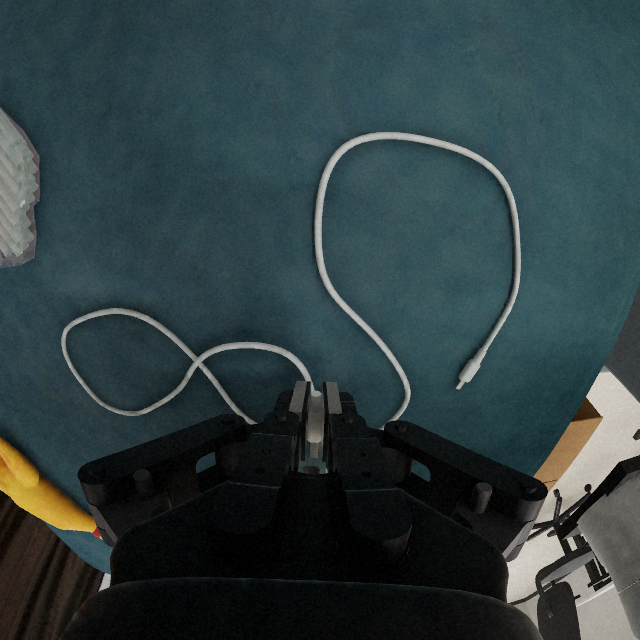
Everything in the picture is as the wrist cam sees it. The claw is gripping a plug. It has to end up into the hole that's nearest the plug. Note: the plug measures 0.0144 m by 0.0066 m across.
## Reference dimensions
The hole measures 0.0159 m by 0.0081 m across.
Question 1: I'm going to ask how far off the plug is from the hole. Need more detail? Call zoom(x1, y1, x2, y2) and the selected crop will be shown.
zoom(210, 340, 390, 520)
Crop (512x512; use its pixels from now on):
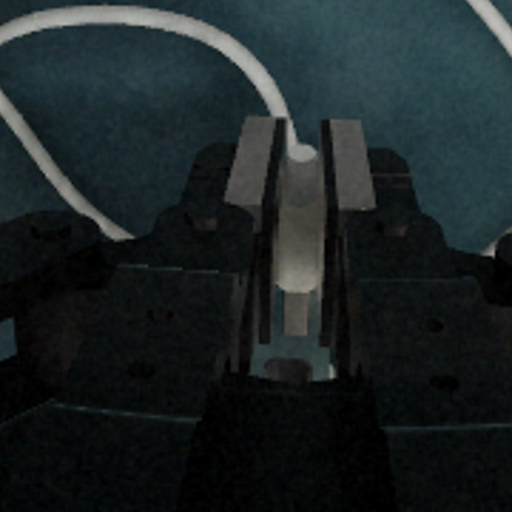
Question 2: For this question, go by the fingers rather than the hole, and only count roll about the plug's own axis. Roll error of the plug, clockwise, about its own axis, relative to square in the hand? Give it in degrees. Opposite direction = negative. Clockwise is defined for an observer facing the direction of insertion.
0
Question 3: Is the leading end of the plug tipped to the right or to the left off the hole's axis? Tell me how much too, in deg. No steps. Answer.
Right, 4°
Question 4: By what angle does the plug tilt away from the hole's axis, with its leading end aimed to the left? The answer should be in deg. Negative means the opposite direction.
-4
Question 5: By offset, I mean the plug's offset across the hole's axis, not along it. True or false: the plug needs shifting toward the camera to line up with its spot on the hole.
True
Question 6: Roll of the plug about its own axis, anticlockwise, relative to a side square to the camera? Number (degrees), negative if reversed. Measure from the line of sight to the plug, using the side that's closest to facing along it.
0
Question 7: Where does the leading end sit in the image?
(296, 308)
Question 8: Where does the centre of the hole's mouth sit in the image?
(287, 396)
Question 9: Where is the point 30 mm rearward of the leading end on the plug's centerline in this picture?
(300, 185)
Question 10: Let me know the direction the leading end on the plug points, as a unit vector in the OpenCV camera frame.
[-0.03, 0.88, 0.48]
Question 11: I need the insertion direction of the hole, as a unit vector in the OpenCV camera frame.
[-0.11, 0.88, 0.47]
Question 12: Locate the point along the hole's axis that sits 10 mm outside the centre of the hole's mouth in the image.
(293, 364)
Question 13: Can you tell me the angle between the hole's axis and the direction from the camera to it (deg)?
34°
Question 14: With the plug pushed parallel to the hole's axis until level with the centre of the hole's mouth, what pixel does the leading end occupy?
(289, 354)
